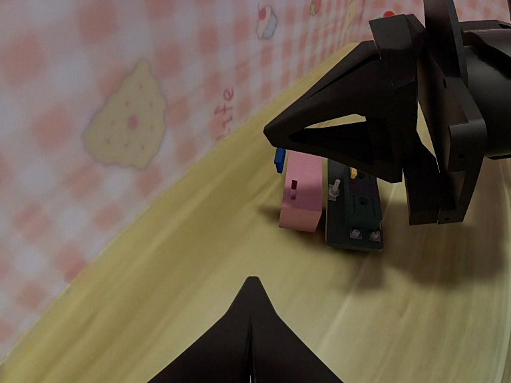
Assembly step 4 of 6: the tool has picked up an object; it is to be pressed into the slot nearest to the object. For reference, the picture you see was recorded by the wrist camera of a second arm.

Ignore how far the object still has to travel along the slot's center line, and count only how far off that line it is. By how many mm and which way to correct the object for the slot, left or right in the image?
9.7 mm right
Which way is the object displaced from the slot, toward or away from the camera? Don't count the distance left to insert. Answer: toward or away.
toward
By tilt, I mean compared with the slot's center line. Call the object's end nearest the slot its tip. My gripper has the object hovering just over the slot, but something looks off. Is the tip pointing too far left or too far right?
Too far right.
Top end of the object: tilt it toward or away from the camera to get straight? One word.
away
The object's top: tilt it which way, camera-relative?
Away from the camera.
